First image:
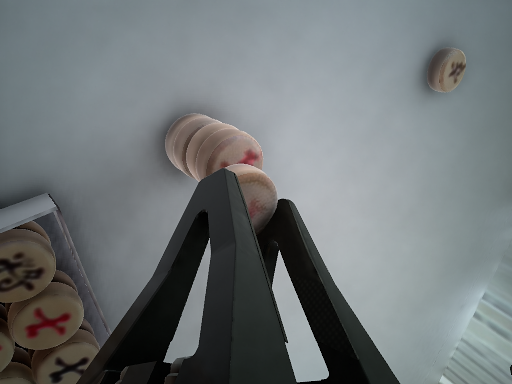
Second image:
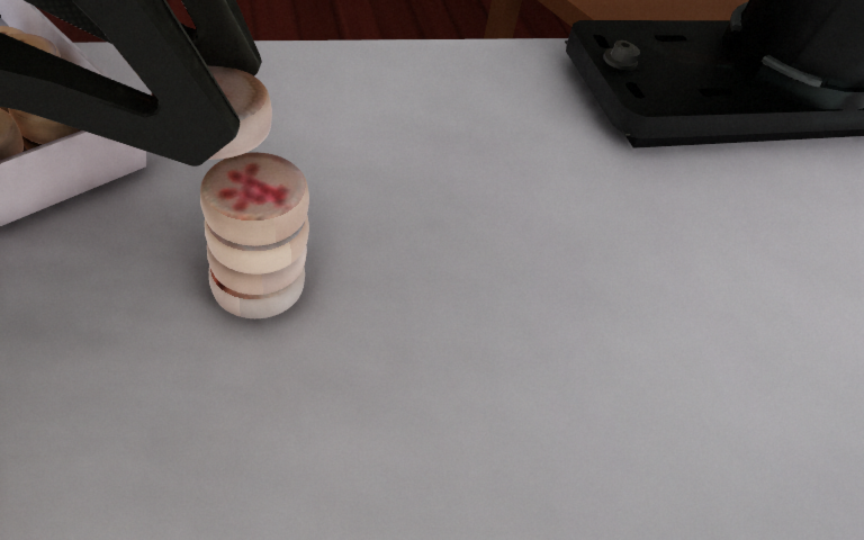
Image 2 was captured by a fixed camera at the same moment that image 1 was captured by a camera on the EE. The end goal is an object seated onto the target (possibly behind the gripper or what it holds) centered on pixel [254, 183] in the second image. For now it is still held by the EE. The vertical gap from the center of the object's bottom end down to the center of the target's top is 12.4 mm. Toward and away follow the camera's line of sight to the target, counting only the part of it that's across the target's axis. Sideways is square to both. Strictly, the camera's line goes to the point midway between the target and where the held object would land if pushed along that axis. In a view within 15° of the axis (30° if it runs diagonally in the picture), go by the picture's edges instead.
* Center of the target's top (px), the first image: (236, 167)
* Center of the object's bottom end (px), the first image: (233, 197)
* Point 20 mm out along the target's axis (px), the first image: (265, 186)
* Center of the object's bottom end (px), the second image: (215, 129)
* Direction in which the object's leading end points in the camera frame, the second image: [-0.11, 0.69, 0.72]
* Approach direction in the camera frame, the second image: [-0.13, 0.65, 0.75]
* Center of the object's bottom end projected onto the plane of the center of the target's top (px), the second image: (220, 168)
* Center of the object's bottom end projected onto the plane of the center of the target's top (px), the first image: (217, 184)
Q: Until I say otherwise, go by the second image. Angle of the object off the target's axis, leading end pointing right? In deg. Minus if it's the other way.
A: 0
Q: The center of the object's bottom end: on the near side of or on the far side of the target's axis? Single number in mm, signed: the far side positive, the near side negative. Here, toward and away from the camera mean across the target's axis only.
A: +6.1
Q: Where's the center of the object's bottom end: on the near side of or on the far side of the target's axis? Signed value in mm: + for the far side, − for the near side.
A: +6.1
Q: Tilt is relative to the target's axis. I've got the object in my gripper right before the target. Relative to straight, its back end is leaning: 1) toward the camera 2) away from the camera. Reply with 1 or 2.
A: 2
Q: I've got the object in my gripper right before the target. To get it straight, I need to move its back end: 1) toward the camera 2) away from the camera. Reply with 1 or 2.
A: 1
